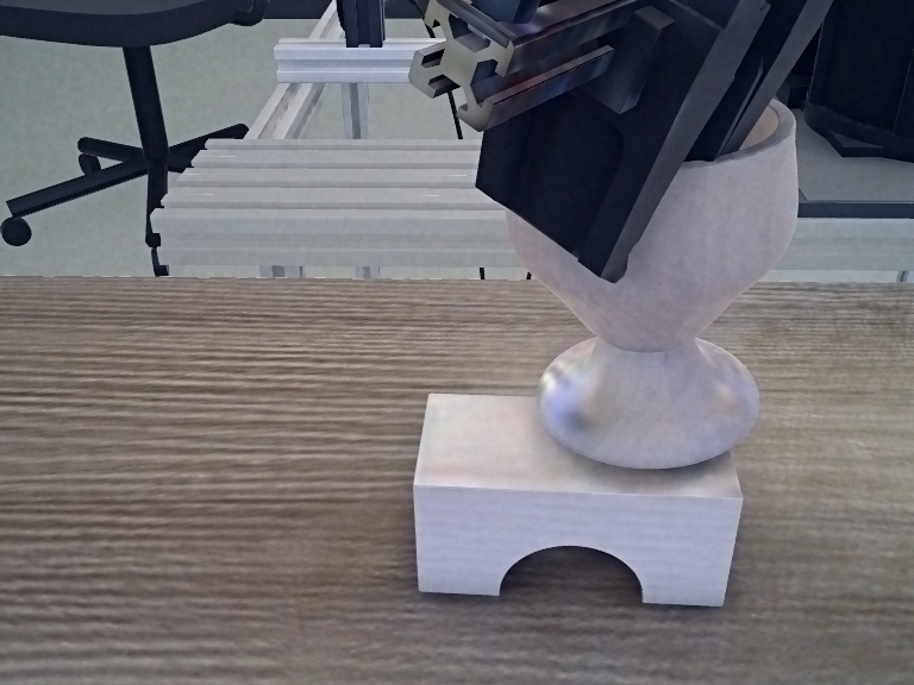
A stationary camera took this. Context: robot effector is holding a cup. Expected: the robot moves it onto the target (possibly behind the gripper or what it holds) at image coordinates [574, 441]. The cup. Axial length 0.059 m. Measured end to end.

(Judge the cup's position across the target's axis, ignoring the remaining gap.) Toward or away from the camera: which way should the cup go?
Toward the camera
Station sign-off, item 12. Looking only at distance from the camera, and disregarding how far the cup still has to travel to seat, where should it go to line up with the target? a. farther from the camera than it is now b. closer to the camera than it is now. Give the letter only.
b
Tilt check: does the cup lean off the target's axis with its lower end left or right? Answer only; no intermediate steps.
right
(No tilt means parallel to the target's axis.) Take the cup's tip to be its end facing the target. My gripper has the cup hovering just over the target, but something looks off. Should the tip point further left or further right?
Further left.
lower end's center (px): [645, 404]
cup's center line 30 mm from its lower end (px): [646, 271]
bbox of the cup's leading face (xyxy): [537, 349, 757, 472]
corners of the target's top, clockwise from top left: [427, 391], [719, 401], [745, 499], [411, 485]
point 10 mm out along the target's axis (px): [576, 400]
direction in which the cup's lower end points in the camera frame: [0.09, 0.86, 0.51]
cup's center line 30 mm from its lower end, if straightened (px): [661, 273]
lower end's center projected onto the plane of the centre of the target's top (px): [643, 420]
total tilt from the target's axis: 5 deg
